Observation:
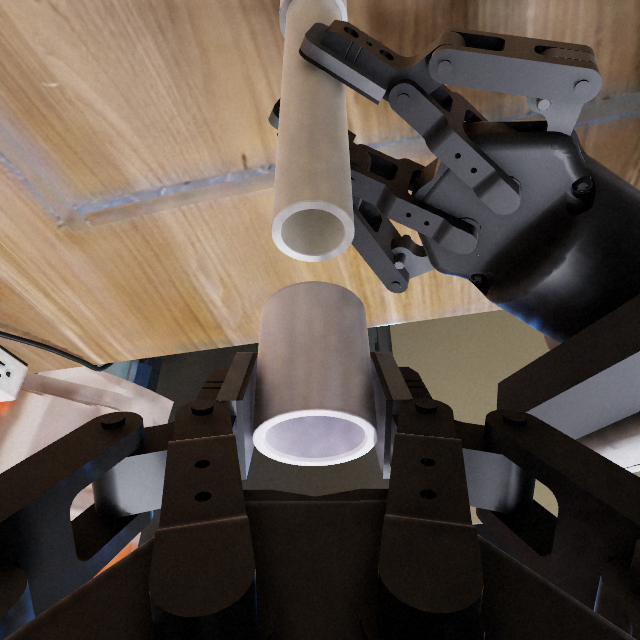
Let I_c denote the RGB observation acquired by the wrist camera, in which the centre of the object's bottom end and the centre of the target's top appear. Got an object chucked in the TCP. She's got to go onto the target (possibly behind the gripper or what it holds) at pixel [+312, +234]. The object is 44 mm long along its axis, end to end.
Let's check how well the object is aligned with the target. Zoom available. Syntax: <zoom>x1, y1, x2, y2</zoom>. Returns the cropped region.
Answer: <zoom>80, 120, 450, 490</zoom>
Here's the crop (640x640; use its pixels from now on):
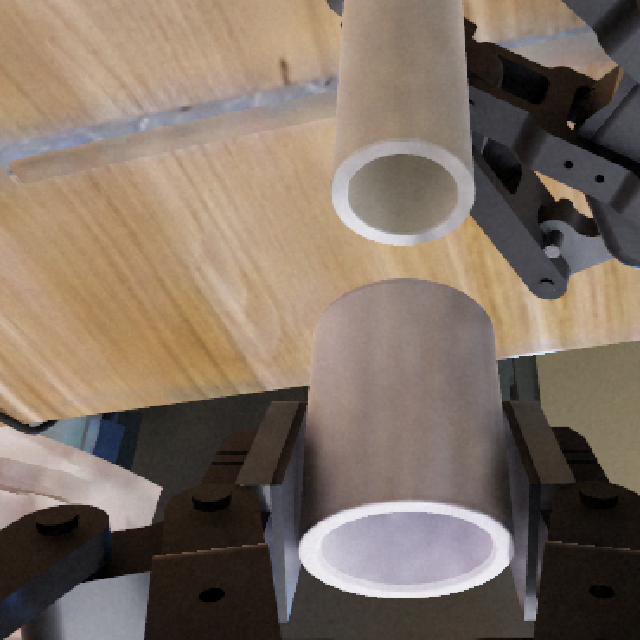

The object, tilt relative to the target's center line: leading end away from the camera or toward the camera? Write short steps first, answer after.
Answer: Leading end at (403, 339)
30 mm back along its center line: (405, 478)
If it were straight, that would be at (403, 483)
The difference has a component of 5.0 px toward the camera
At about 2.72 px/mm, that's 5.0 / 2.72 = 1.8 mm
Its back end leans asin(1.8 / 30) = 3° that way, so its leading end points away from the camera
So: away

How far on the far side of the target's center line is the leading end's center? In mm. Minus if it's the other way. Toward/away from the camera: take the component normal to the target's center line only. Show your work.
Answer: Leading end at (403, 339), target at (402, 197)
Gap along the axis ≈ 20.6 mm
Pushed straight on, it lands at (404, 256)
Its miss has a component of 58.6 px away from the camera
Scale that way ≈ 3.57 px/mm
Offset = 58.6 / 3.57 = 16.4 mm
So: 16.4

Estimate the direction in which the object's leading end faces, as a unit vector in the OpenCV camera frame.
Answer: [-0.02, -0.78, 0.63]

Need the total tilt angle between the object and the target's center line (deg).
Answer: 4 degrees
